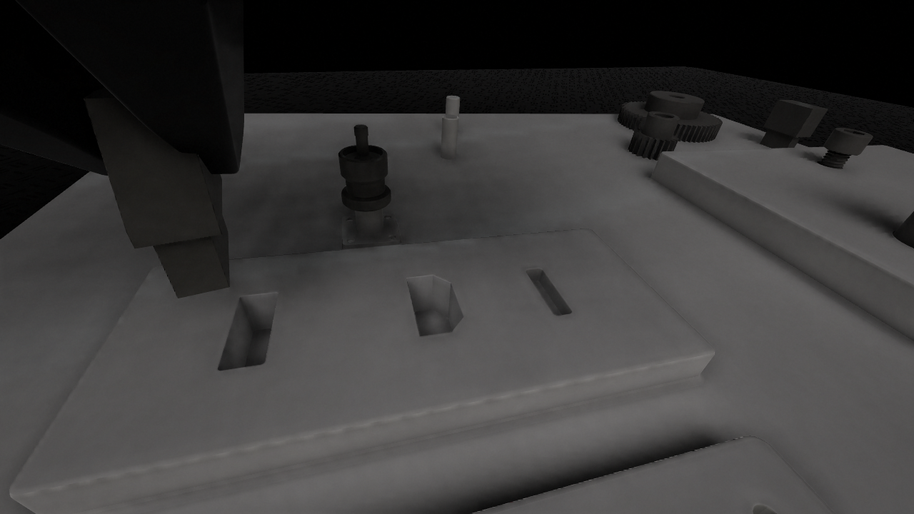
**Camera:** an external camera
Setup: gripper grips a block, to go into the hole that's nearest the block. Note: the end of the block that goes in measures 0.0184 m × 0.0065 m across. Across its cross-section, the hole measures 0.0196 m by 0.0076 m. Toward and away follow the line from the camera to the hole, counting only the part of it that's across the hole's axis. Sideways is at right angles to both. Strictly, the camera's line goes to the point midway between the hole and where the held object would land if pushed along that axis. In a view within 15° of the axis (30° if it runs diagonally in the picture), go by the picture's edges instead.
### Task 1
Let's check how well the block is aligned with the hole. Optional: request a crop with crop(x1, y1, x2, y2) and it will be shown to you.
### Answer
crop(70, 50, 420, 400)
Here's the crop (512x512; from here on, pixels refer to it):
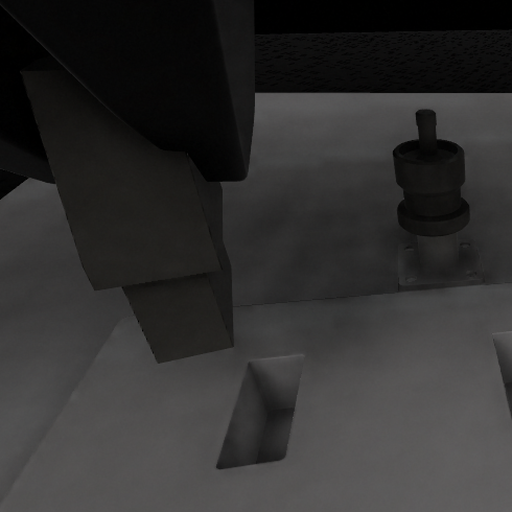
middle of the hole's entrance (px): [265, 404]
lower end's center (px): [199, 308]
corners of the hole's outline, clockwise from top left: [249, 359], [304, 353], [284, 458], [214, 469]
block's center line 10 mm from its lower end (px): [167, 226]
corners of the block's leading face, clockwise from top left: [170, 275], [231, 265], [233, 347], [157, 363]
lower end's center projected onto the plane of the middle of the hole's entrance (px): [243, 413]

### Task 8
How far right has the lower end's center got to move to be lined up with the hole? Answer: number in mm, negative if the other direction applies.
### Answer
3

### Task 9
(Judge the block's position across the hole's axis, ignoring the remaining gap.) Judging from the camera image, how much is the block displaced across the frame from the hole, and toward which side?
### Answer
3 mm toward the left

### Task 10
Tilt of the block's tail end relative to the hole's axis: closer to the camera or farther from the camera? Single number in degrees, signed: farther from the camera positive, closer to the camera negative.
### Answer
3

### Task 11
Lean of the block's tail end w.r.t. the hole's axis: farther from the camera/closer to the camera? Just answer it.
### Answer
farther

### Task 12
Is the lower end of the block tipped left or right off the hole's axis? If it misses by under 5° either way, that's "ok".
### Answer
ok

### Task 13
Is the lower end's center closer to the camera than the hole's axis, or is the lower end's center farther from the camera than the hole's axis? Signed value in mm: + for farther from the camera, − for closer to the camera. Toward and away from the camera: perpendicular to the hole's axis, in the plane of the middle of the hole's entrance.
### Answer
0

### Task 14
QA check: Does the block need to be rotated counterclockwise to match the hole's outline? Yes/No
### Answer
No

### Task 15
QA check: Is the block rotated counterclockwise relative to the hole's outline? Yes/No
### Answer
Yes
